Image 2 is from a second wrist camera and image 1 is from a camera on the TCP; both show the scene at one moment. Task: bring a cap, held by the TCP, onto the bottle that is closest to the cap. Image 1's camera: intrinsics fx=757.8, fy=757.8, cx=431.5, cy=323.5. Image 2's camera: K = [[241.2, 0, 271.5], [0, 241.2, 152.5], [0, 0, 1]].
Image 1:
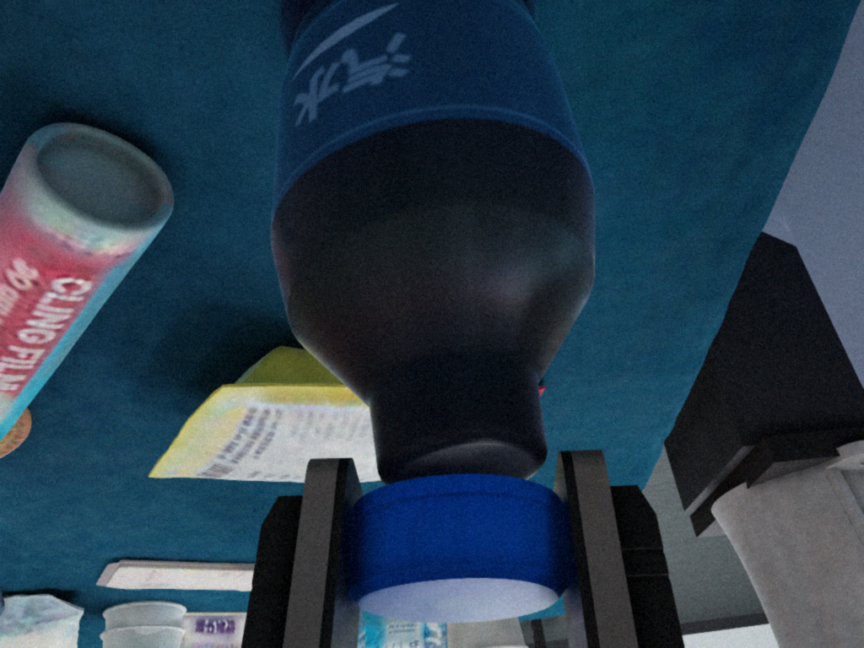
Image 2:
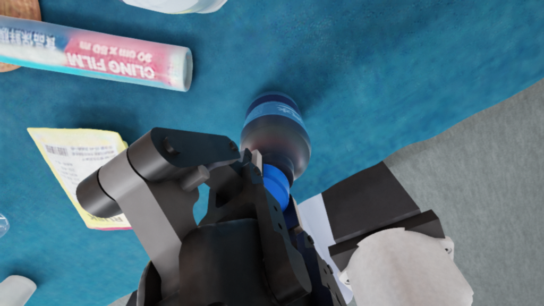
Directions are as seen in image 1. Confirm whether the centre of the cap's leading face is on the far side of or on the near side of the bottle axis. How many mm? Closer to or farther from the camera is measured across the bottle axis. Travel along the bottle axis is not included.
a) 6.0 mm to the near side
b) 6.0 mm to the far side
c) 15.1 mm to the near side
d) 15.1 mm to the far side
b
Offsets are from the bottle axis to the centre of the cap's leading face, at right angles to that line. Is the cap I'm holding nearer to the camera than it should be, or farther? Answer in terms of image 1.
It's farther than it should be.
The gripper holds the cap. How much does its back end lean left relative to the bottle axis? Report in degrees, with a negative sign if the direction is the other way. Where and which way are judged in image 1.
5
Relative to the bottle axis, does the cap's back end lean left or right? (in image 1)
Left
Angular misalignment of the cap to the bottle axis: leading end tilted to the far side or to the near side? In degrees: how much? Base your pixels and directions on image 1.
Far side, 1°
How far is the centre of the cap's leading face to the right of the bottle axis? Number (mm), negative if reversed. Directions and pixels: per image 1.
-2.2
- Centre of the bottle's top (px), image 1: [464, 473]
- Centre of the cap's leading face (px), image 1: [456, 509]
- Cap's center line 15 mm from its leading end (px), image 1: [460, 603]
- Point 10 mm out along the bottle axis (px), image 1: [473, 534]
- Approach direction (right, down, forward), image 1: [-0.11, -0.84, 0.54]
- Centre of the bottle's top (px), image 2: [273, 180]
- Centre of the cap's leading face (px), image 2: [264, 186]
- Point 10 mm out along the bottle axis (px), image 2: [273, 189]
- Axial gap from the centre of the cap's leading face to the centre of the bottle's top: 3.7 mm
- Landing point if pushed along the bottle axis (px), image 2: [264, 182]
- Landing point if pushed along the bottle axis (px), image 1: [453, 488]
